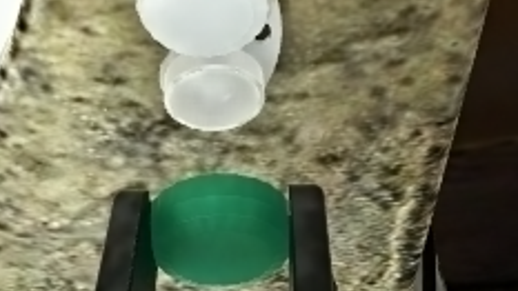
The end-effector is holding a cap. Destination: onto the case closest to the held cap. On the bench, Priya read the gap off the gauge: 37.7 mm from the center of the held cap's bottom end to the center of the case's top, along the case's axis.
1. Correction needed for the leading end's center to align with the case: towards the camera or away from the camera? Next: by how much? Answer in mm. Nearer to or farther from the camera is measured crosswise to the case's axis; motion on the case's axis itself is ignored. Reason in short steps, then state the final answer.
Leading end at (219, 217), case at (214, 100)
Gap along the axis ≈ 37.7 mm
Pushed straight on, it lands at (214, 88)
Its miss has a component of 11.5 px towards the camera
Scale that way ≈ 2.5 px/mm
Offset = 11.5 / 2.5 = 4.6 mm
Answer: away, 4.6 mm
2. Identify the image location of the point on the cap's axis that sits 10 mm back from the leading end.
(221, 258)
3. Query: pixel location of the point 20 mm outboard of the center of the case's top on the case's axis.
(216, 162)
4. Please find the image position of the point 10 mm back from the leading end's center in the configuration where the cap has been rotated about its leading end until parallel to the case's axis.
(221, 259)
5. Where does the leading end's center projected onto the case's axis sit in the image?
(219, 227)
